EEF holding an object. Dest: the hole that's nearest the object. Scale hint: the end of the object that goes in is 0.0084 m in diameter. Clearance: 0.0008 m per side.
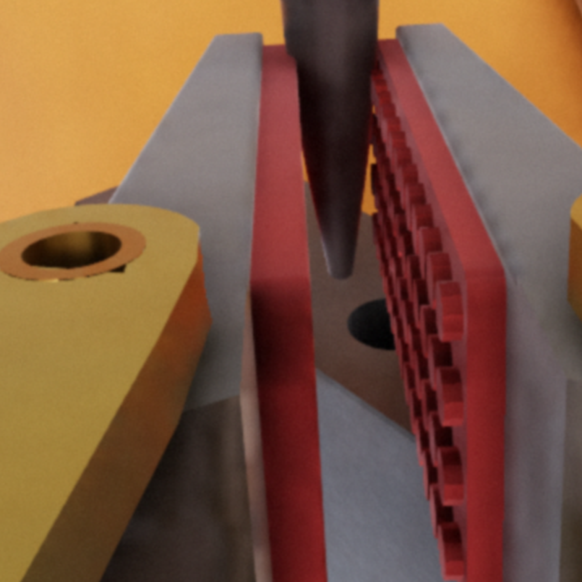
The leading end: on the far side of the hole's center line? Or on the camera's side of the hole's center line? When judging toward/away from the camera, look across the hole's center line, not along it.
camera's side
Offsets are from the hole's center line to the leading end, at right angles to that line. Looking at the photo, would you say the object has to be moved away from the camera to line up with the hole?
Yes
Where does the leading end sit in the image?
(341, 275)
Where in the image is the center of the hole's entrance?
(392, 323)
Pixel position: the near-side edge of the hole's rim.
(393, 350)
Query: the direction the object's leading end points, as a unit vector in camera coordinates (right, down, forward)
[0.04, 0.86, 0.51]
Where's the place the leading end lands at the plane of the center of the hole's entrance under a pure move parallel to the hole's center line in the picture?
(342, 344)
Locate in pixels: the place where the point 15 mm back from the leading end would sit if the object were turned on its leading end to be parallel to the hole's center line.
(337, 143)
